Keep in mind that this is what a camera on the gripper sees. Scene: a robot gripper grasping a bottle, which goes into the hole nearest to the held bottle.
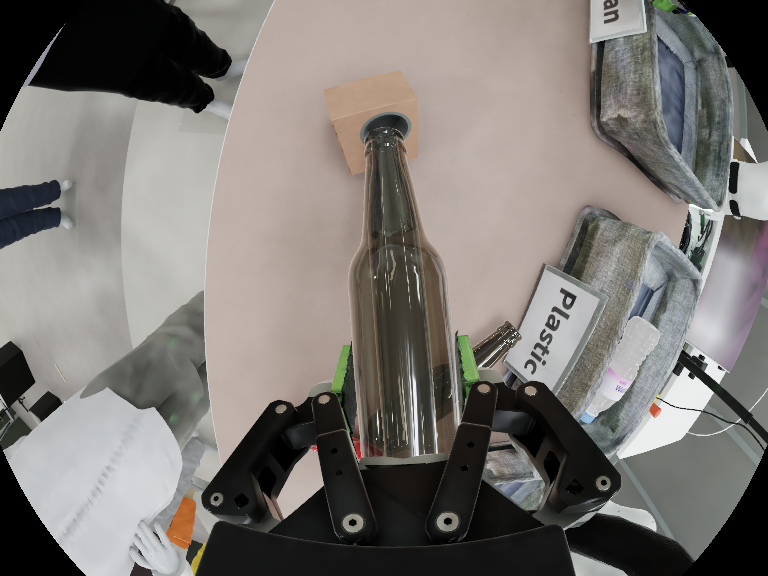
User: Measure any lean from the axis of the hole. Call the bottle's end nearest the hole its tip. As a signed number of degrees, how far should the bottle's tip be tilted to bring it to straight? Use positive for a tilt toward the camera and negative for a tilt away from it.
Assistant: -2°
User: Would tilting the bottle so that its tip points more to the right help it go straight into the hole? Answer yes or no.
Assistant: no
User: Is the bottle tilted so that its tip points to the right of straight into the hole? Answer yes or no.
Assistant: yes
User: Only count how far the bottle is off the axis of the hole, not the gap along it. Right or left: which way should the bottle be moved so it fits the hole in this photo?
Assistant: right
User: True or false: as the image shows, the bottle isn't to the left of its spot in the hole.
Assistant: False
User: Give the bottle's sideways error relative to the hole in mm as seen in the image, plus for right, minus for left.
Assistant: -3 mm
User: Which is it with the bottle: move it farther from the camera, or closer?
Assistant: Move it closer to the camera, 1 mm.
